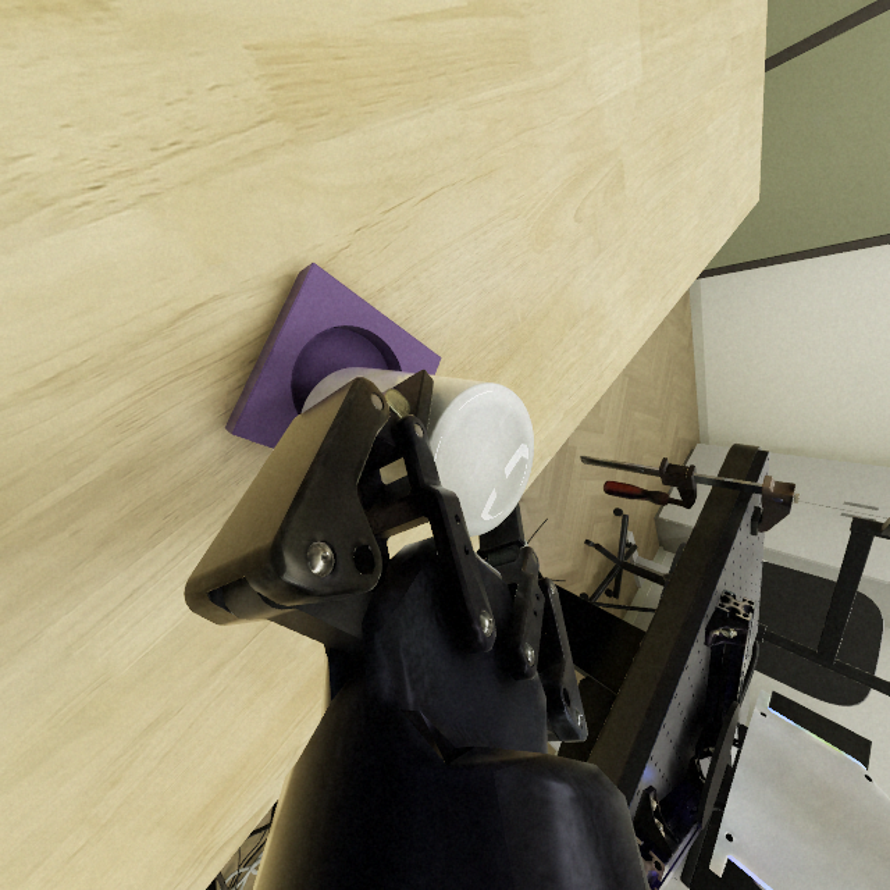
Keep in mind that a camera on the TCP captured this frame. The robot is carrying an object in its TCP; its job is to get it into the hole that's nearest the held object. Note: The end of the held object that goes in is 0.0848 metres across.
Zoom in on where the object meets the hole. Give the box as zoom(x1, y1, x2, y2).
zoom(230, 190, 530, 490)
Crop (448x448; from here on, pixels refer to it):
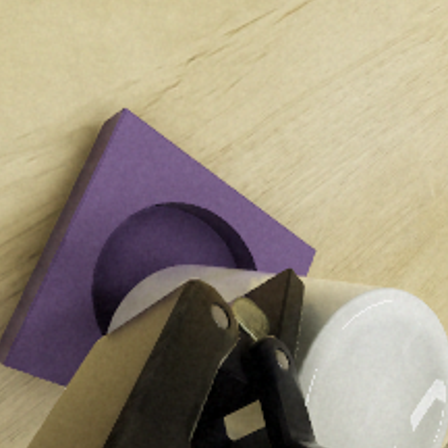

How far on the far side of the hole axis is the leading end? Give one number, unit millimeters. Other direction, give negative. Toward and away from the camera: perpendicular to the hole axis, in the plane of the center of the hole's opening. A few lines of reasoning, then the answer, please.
Leading end at x=193, y=354, hole at x=185, y=296
Gap along the axis ≈ 7.9 mm
Pushed straight in, it lands at x=186, y=352
Its miss has a component of 10.8 px to the far side
Scale that way ≈ 1.93 px/mm
Offset = 10.8 / 1.93 = 5.6 mm
So: 5.6

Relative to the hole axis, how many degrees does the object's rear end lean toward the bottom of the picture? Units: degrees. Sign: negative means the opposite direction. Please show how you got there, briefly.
Leading end at x=193, y=354
50 mm back along its center line: x=248, y=369
If it were straight, that would be at x=247, y=370
The difference has a component of 0.6 px toward the top of the picture
At about 2.45 px/mm, that's 0.6 / 2.45 = 0.2 mm
Its rear end leans asin(0.2 / 50) = 0° that way
So: 0

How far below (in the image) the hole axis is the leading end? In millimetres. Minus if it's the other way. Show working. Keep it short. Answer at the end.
Leading end at x=193, y=354, hole at x=185, y=296
Gap along the axis ≈ 7.9 mm
Pushed straight in, it lands at x=186, y=352
Its miss has a component of 55.2 px toward the bottom of the picture
Scale that way ≈ 2.05 px/mm
Offset = 55.2 / 2.05 = 26.9 mm
So: 26.9
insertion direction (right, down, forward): [-0.63, -0.16, 0.76]
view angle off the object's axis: 27°
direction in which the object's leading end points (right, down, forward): [-0.64, -0.16, 0.75]
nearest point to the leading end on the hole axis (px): x=192, y=296
